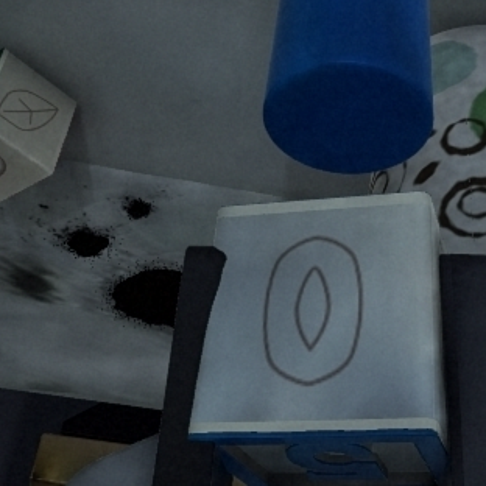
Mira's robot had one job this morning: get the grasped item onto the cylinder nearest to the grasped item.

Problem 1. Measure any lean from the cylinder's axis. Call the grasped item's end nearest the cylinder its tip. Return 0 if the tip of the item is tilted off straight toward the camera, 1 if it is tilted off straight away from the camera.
0

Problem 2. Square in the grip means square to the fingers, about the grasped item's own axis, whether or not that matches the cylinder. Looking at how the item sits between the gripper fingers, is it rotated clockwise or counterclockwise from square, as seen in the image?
Counterclockwise

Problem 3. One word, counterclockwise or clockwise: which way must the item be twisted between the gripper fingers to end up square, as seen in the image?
clockwise

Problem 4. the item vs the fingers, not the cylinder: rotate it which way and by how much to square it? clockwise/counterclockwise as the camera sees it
clockwise, 12°

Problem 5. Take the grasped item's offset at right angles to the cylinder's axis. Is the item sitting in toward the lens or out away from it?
in

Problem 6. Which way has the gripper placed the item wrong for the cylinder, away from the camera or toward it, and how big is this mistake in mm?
Toward the camera, 3 mm.

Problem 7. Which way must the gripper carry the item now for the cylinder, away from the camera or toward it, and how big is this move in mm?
Away from the camera, 3 mm.
